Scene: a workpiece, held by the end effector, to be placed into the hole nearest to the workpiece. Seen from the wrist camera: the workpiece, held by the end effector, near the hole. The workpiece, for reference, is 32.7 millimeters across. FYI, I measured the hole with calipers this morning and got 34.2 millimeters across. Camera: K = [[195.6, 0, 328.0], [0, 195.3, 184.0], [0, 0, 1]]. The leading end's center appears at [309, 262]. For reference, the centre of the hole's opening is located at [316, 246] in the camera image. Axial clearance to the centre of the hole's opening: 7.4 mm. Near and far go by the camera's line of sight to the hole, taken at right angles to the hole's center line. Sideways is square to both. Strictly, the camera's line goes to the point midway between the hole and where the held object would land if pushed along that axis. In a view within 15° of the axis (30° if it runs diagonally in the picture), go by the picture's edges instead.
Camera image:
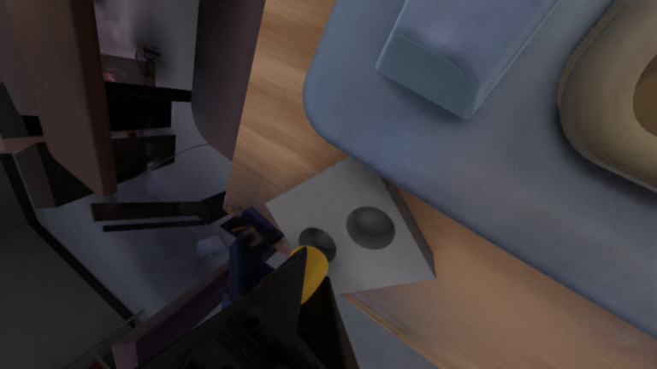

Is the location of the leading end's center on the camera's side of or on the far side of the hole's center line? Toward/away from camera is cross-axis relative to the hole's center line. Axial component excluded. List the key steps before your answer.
Leading end at [309, 262], hole at [316, 246]
Gap along the axis ≈ 7.4 mm
Pushed straight in, it lands at [313, 256]
Its miss has a component of 10.5 px away from the camera
Scale that way ≈ 0.87 px/mm
Offset = 10.5 / 0.87 = 12.1 mm
Final answer: far side
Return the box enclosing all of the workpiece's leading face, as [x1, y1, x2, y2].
[290, 245, 328, 278]
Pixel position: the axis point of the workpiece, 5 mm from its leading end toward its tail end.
[307, 266]
